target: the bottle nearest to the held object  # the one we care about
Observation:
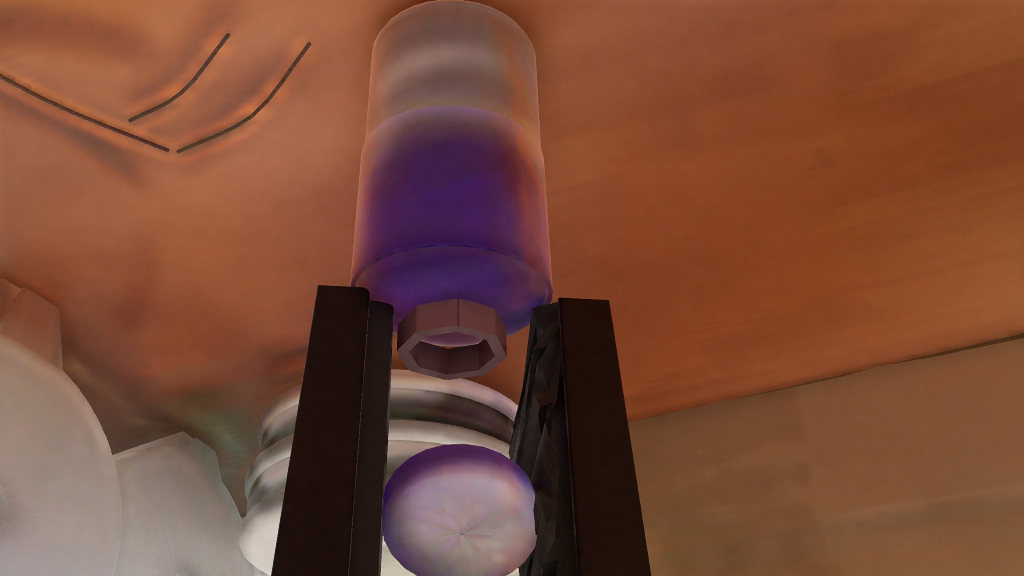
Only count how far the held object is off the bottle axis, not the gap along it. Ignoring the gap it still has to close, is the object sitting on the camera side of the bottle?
No

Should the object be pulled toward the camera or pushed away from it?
pulled

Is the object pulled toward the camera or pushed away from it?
pushed

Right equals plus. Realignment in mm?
-1 mm

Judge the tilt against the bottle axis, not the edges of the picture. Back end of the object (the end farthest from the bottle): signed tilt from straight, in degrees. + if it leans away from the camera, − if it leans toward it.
-32°

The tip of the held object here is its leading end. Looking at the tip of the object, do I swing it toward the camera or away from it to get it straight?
Toward

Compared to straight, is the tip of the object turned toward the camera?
No
